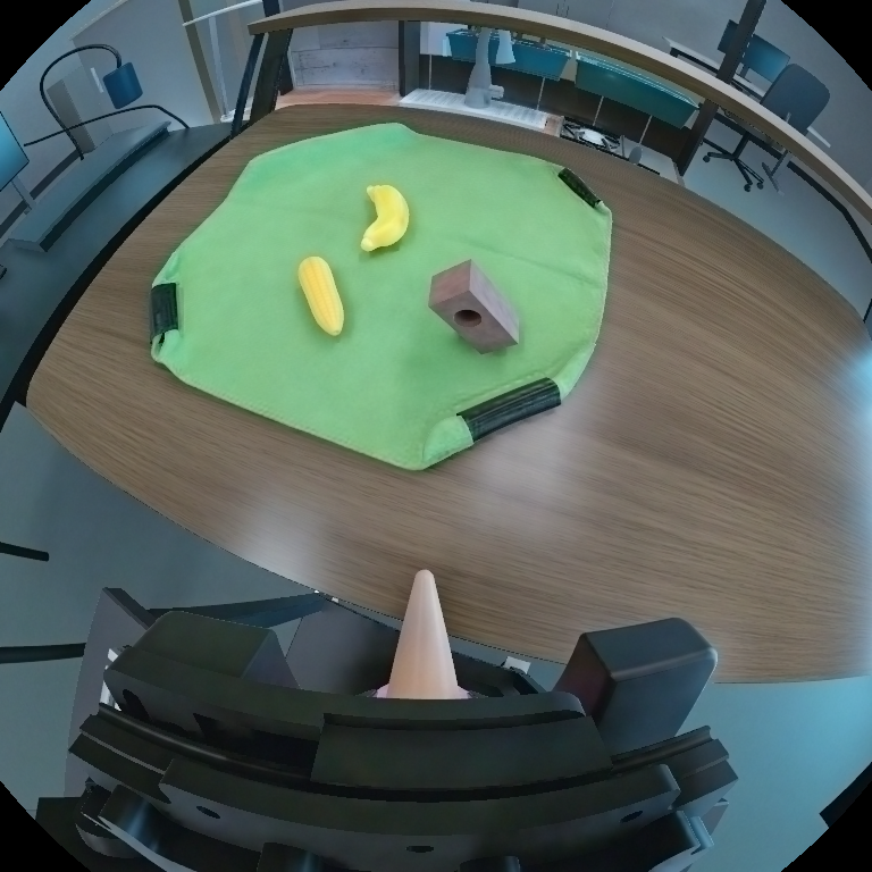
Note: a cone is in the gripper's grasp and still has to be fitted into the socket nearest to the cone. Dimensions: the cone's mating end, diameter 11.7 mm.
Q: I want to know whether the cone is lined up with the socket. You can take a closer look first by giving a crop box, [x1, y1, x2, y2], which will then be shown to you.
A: [230, 160, 750, 680]
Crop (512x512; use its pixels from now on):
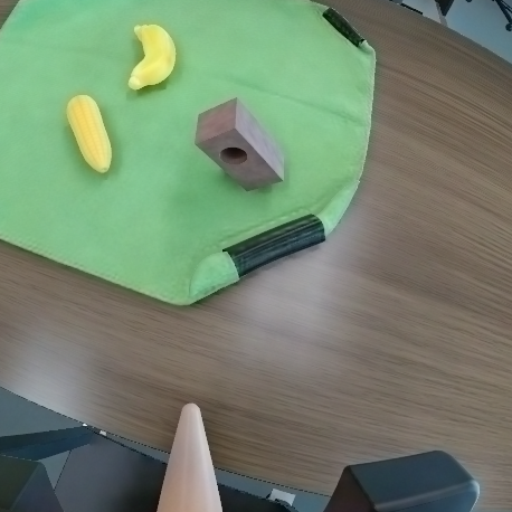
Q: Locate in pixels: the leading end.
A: [191, 403]
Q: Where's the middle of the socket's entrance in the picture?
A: [233, 156]
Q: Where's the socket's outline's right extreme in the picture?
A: [247, 157]
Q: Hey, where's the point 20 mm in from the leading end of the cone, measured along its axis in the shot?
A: [190, 456]
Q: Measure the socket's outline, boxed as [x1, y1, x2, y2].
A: [219, 147, 247, 164]
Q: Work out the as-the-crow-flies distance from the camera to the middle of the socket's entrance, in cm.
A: 17.0 cm
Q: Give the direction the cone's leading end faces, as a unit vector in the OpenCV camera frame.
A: [0.02, -1.00, 0.09]
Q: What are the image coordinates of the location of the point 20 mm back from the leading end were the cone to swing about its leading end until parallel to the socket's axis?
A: [185, 459]
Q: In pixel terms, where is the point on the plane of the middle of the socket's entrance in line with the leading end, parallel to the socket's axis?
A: [215, 153]
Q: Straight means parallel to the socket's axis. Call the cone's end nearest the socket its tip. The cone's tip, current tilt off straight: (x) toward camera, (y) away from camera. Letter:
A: x
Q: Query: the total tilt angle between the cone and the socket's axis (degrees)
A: 16
